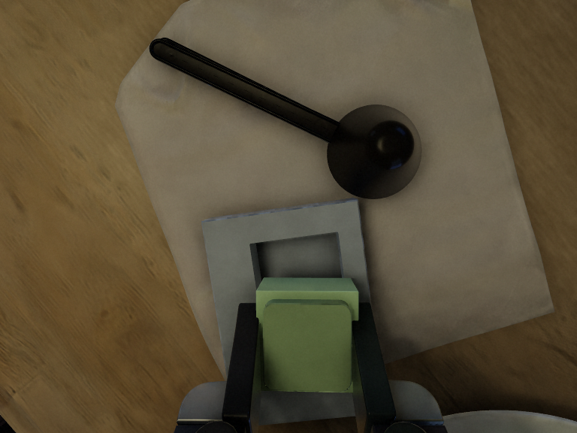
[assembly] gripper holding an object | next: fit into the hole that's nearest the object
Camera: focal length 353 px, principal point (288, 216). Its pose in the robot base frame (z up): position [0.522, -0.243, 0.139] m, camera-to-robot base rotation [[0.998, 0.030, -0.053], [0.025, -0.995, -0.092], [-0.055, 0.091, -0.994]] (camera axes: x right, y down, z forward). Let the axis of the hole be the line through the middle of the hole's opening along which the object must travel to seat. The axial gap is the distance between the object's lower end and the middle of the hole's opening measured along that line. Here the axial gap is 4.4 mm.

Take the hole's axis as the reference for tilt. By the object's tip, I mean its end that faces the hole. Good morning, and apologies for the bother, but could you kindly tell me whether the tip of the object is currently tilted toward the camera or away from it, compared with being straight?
Away
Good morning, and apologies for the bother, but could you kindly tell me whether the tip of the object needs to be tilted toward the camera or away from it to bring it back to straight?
Toward
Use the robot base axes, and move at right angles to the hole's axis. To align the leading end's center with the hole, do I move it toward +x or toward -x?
-x
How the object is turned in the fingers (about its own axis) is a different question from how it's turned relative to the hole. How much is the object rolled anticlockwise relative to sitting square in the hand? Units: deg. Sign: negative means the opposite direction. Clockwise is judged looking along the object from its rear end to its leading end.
-1
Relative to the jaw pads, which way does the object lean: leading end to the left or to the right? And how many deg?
1° right
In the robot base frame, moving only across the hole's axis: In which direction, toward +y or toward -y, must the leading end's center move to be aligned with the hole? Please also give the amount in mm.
13 mm +y
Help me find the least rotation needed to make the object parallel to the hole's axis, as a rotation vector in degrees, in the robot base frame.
[3, 0, 0]
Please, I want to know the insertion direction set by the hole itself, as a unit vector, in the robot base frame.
[0.00, 0.00, -1.00]
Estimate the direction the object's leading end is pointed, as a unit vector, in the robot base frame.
[0.00, -0.06, -1.00]
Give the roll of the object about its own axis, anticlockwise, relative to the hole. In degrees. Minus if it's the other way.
-8
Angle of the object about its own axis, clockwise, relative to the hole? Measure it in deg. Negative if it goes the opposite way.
+8
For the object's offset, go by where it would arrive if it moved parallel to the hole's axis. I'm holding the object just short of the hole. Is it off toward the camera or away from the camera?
It's off away from the camera.
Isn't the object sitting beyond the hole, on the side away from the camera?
Yes
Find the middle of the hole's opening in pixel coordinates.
(299, 281)
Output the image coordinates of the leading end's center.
(307, 321)
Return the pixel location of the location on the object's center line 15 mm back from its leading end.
(307, 336)
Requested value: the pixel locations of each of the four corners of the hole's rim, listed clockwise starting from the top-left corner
(249, 243), (338, 231), (349, 319), (262, 329)
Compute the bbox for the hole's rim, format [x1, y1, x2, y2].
[249, 231, 349, 329]
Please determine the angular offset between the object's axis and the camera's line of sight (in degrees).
18
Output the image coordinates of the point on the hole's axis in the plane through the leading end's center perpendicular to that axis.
(299, 284)
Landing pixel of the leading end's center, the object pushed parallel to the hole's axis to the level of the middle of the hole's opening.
(307, 316)
